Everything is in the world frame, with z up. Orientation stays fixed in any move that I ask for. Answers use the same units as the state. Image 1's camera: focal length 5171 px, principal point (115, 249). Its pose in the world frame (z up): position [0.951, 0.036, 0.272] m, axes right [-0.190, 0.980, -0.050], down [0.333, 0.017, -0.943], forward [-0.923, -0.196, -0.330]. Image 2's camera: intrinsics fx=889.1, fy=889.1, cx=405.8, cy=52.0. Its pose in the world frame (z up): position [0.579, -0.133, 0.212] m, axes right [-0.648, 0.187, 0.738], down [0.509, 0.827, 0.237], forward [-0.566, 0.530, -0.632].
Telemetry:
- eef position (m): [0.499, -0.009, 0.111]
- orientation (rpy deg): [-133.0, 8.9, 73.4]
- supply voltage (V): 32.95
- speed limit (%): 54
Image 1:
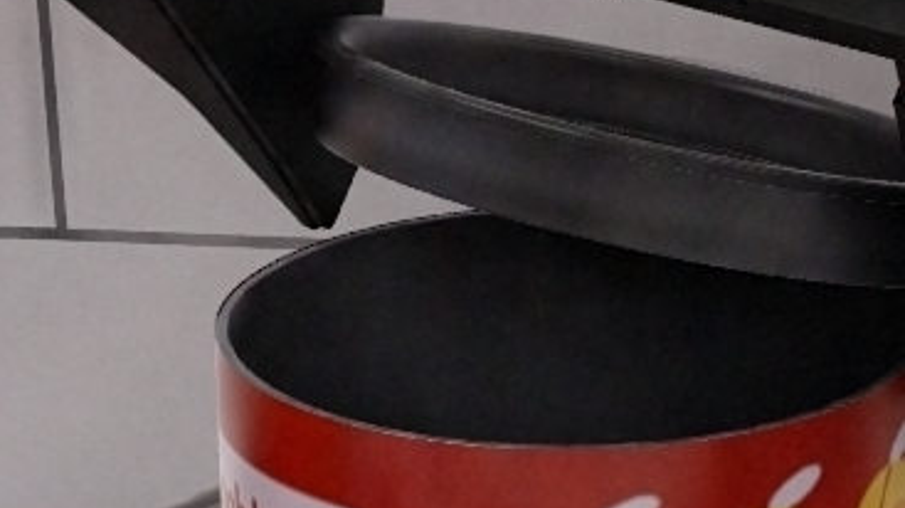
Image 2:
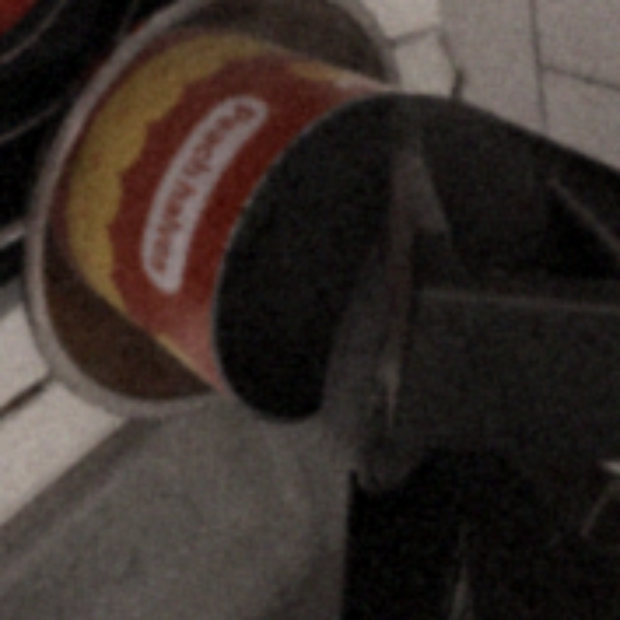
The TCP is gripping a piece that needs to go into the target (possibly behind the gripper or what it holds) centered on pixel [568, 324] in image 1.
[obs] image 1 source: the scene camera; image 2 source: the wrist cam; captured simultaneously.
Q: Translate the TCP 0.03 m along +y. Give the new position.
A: [0.499, 0.021, 0.111]
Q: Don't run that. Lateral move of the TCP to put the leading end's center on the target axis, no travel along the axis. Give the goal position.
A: [0.502, -0.016, 0.111]
